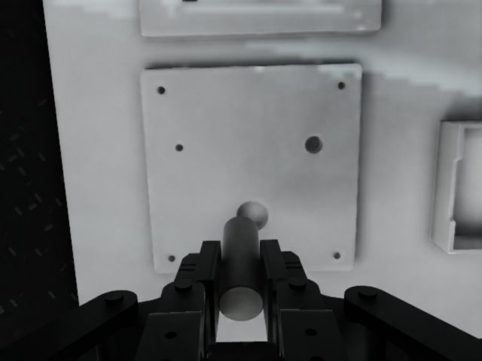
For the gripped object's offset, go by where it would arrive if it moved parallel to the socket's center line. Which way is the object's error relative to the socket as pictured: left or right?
Left
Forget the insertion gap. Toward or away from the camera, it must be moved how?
Away from the camera
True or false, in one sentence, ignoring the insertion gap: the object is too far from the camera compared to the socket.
False, it is not too far from the camera.
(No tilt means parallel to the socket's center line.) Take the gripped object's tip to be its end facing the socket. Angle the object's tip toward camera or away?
away
